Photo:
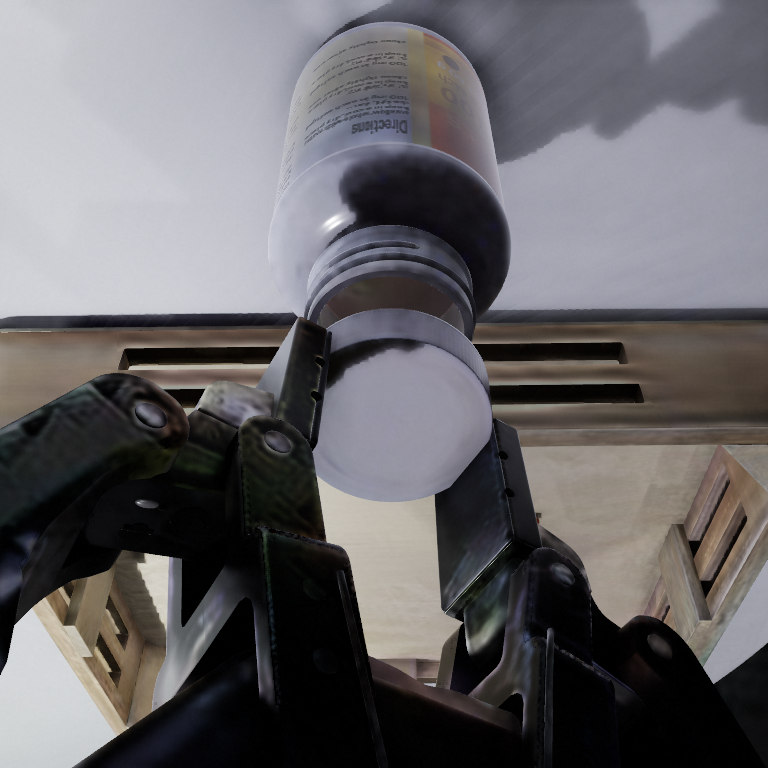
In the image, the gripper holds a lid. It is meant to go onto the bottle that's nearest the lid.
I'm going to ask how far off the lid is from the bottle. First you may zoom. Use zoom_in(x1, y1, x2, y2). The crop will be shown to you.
zoom_in(210, 160, 560, 510)
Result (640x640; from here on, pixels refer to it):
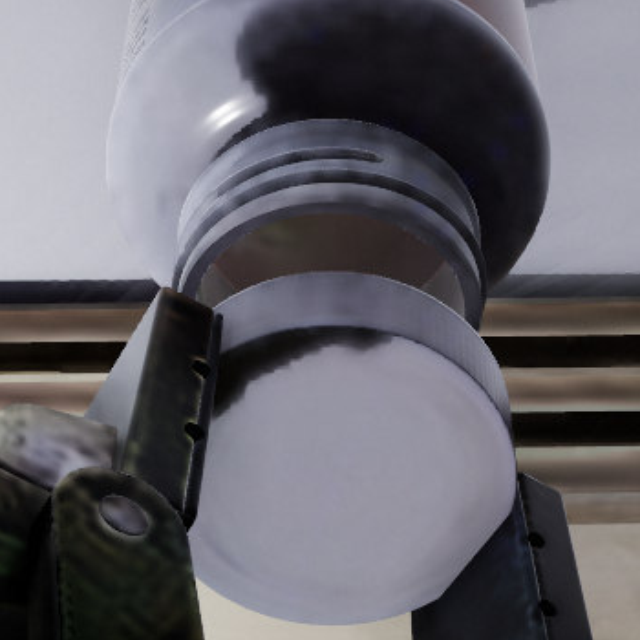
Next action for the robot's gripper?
Swing the lid's tail end 13° away from the camera, pivoting on its leading end. Move the lid 6 mm towards the camera. Then slide it straight on.
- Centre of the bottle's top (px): (329, 321)
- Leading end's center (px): (331, 428)
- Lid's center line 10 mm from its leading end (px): (331, 480)
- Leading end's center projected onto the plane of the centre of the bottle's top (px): (331, 357)
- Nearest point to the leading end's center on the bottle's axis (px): (330, 392)
